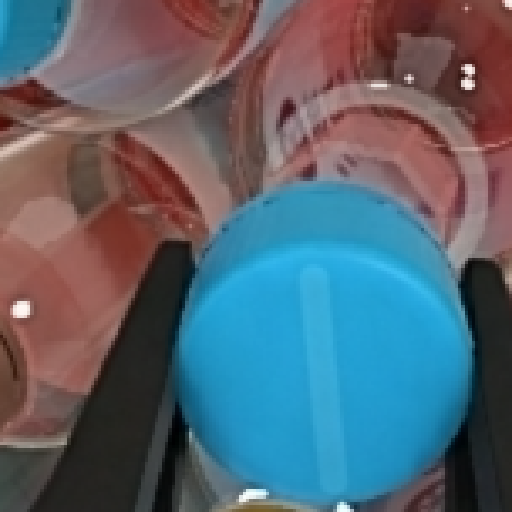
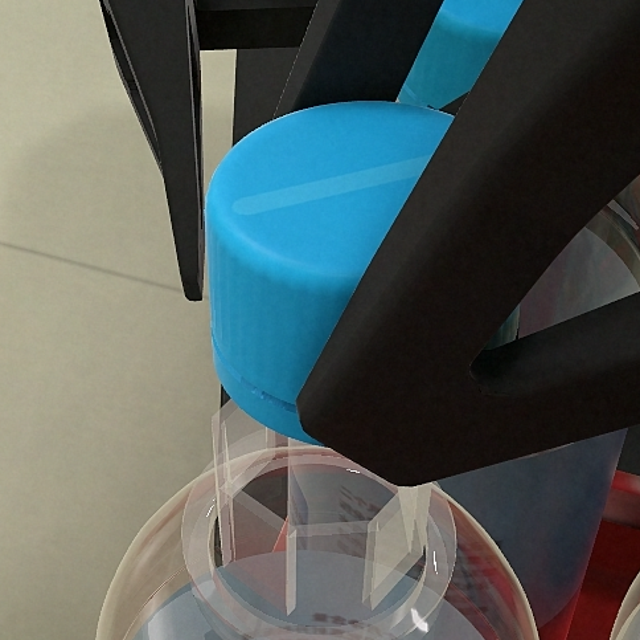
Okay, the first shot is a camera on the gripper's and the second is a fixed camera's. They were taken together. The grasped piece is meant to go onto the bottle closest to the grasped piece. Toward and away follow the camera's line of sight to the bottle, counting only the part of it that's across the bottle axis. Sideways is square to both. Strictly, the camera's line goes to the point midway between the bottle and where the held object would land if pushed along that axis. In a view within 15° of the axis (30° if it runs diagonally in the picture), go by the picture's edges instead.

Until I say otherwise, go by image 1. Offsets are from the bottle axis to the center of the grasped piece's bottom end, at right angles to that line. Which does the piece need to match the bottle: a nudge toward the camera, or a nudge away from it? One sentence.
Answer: It needs a nudge toward the camera.

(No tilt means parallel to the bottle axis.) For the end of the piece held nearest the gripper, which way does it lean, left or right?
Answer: right

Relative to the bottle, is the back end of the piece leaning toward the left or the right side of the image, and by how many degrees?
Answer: Toward the right side, 9.9 degrees
